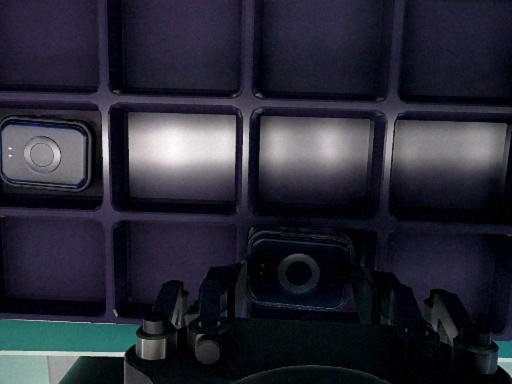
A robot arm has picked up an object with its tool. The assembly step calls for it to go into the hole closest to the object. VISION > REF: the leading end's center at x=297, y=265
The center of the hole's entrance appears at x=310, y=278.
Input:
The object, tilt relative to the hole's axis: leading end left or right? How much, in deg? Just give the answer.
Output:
right, 1°
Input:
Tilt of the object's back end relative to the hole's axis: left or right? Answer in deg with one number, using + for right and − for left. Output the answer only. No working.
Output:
-1
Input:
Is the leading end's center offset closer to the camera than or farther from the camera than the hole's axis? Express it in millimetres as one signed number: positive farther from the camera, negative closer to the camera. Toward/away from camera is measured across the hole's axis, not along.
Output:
-13.4
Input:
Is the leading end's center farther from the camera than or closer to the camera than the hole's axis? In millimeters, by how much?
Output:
closer, 13.4 mm
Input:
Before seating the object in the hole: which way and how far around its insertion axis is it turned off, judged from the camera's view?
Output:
clockwise 3°
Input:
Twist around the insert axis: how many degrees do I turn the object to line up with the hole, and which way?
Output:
3°, counterclockwise
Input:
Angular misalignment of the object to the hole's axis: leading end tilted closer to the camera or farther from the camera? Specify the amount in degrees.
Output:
closer, 2°
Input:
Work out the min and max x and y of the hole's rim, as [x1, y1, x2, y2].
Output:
[245, 224, 378, 330]
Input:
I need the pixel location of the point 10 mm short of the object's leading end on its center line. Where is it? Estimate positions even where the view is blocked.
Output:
x=298, y=273
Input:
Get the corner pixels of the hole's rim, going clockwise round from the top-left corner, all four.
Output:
x=247, y=224, x=378, y=228, x=371, y=330, x=245, y=324
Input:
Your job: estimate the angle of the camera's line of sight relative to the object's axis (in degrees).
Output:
22°
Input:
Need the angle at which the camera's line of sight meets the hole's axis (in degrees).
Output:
21°
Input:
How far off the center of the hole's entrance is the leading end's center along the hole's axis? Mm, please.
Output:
15.0 mm
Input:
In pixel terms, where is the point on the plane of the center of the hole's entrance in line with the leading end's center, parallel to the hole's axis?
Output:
x=296, y=255
